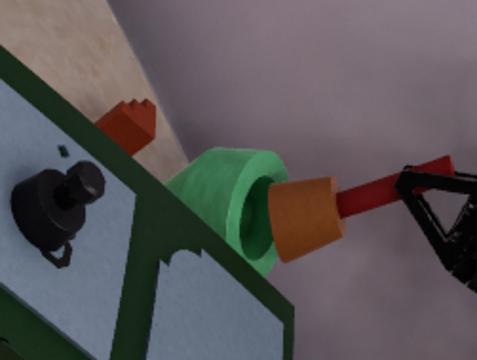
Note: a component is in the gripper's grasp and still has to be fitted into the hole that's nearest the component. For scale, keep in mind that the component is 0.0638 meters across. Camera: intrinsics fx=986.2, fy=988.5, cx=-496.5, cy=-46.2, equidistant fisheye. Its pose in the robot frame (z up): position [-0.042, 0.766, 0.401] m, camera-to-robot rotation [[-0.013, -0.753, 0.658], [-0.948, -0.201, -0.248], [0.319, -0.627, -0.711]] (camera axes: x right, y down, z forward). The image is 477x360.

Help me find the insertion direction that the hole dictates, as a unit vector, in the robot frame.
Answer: [0.57, 0.00, -0.82]

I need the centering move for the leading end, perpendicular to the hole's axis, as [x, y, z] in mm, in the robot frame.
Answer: [1.9, -6.5, 1.3]

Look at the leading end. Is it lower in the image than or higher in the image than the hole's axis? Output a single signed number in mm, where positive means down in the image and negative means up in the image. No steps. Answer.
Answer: 3

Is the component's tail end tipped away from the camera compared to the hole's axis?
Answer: yes

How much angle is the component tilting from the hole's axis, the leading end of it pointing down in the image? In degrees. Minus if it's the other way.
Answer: 20

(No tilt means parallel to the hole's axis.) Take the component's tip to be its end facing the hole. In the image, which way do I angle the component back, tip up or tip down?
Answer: Tip up

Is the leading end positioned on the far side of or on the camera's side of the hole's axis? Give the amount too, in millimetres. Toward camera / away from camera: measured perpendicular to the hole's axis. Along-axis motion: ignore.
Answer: Can't tell exactly from this view: somewhere between 18 mm to the camera's side and 4 mm to the camera's side. A closer look or another angle would help.
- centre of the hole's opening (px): (260, 218)
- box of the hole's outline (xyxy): [239, 175, 280, 260]
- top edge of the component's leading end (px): (272, 183)
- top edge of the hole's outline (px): (266, 175)
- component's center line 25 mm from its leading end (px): (307, 215)
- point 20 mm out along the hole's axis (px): (280, 220)
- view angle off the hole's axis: 60 degrees
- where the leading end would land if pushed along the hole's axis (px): (256, 221)
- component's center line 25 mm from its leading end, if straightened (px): (305, 226)
